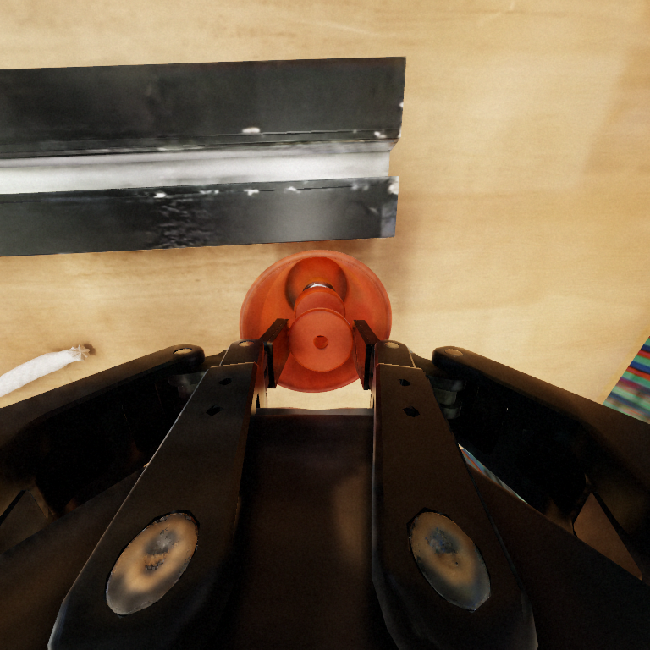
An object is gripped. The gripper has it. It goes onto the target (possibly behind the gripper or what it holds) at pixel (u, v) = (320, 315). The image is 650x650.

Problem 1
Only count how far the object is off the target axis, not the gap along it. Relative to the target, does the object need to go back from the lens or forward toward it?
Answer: Forward toward the lens, 4.3 mm.
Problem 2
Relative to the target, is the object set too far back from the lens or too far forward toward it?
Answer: Too far back from the lens, 4.3 mm.
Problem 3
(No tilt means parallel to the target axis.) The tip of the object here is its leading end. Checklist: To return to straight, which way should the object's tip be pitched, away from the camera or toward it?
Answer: The tip should be pitched 7° toward the camera.
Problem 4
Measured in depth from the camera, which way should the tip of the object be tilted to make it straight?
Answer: Toward the camera
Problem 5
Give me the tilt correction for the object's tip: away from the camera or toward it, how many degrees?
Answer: Toward the camera, 7°
